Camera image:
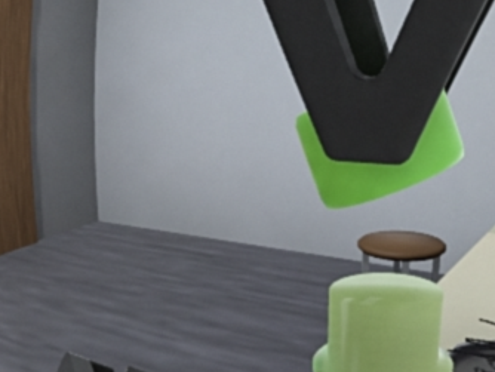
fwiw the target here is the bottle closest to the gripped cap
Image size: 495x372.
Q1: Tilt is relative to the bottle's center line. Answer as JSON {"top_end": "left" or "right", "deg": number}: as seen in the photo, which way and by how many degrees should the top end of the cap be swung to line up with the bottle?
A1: {"top_end": "right", "deg": 24}
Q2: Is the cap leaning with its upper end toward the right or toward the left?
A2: Its upper end is leaning toward the left.
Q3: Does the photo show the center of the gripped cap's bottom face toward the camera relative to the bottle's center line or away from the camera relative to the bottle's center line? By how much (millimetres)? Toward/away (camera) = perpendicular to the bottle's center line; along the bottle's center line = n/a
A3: 0.2 mm toward
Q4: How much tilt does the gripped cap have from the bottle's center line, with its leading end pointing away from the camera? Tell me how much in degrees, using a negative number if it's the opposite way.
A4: 1
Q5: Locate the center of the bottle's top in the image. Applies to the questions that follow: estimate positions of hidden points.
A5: (386, 289)
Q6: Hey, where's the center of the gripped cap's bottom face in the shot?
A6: (394, 178)
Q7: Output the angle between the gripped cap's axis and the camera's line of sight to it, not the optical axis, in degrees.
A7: 81
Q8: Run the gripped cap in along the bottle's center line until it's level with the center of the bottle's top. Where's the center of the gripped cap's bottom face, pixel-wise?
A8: (388, 290)
